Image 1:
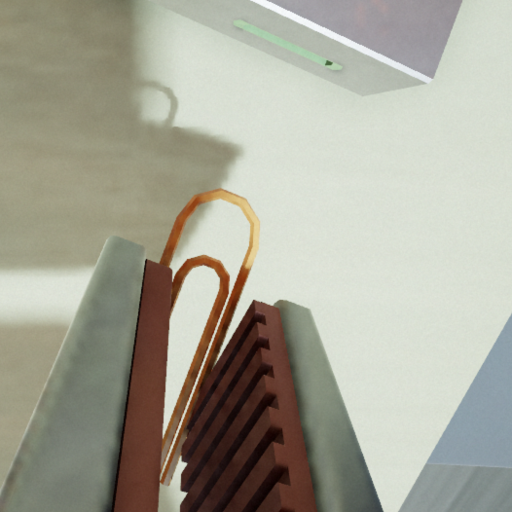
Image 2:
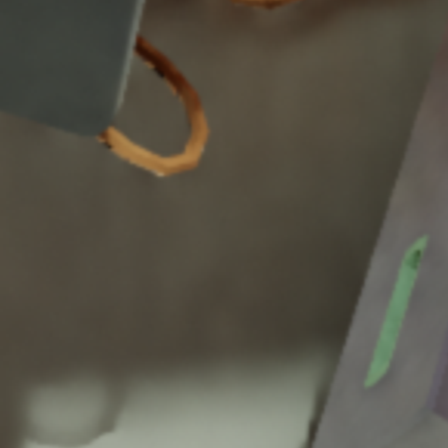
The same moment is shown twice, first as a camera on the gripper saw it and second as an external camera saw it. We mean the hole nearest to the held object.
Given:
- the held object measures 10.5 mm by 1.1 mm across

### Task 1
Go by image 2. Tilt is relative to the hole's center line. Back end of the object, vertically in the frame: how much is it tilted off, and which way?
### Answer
4°, up
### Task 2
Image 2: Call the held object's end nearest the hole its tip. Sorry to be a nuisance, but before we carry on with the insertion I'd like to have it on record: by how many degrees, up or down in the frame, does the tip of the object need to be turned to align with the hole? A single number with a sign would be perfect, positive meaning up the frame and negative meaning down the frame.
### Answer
+4°
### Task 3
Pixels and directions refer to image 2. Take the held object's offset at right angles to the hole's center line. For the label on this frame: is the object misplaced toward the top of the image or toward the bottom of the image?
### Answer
Top
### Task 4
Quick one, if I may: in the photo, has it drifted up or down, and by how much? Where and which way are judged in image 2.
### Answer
Up, 1.5 mm
